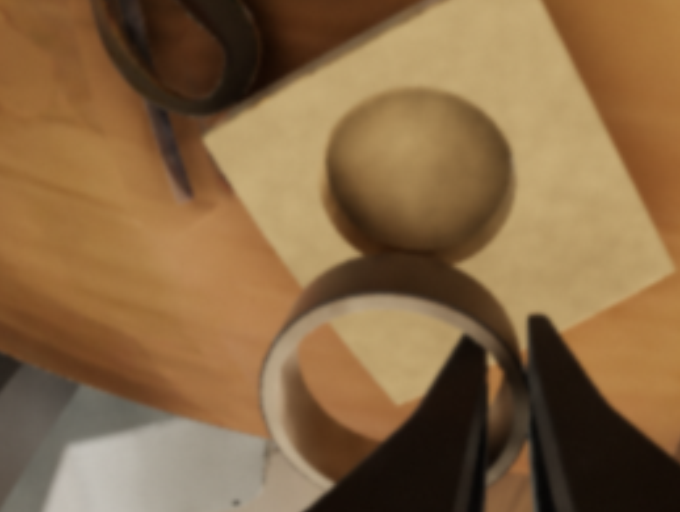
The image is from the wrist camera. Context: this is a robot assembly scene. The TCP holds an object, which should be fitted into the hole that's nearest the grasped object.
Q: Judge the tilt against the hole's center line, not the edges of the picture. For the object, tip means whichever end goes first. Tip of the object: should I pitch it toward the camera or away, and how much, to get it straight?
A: Toward, 8°
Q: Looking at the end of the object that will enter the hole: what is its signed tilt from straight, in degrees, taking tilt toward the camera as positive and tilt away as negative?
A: -8°
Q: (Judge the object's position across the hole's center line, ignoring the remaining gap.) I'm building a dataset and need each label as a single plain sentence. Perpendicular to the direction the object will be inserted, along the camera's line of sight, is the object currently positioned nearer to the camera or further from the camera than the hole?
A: It is positioned further from the camera.
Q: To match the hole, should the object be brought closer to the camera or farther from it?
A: Closer
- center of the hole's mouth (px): [416, 184]
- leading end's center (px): [400, 362]
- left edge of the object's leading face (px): [282, 347]
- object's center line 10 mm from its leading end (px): [396, 389]
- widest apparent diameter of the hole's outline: 199 px
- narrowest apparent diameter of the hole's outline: 183 px
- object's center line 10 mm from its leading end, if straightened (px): [398, 396]
